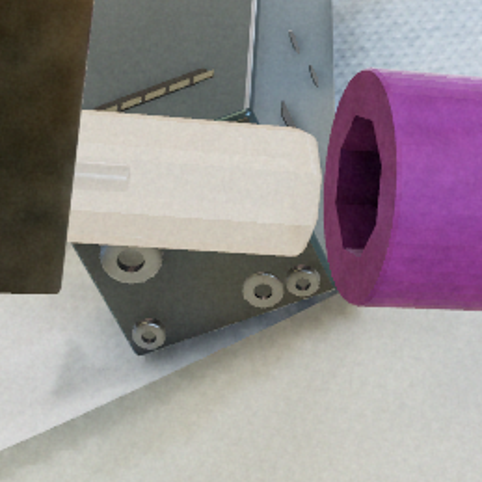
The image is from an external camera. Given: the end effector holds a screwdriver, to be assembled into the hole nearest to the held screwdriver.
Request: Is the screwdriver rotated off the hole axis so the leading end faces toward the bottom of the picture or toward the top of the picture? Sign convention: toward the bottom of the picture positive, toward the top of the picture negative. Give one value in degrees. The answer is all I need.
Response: +1
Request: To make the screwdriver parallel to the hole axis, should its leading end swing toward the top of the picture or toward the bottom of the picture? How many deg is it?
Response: Up, 1°
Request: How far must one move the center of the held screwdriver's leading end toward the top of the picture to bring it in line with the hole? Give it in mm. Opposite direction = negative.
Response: +1.2
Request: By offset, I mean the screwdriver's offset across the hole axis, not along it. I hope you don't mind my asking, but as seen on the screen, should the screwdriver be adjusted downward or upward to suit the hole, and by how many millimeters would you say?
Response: Upward, 1.2 mm
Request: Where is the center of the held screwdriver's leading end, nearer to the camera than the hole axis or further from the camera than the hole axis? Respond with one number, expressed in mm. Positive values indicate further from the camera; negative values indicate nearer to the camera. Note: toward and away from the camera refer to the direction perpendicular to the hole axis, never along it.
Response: -3.0
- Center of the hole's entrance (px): [357, 185]
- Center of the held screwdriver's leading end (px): [307, 191]
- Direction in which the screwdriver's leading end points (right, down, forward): [0.96, 0.12, 0.26]
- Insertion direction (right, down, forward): [0.95, 0.10, 0.29]
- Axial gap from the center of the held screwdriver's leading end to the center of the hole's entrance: 7.4 mm
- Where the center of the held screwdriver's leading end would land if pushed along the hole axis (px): [364, 195]
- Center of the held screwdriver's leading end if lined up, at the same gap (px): [301, 181]
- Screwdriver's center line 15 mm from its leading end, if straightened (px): [187, 184]
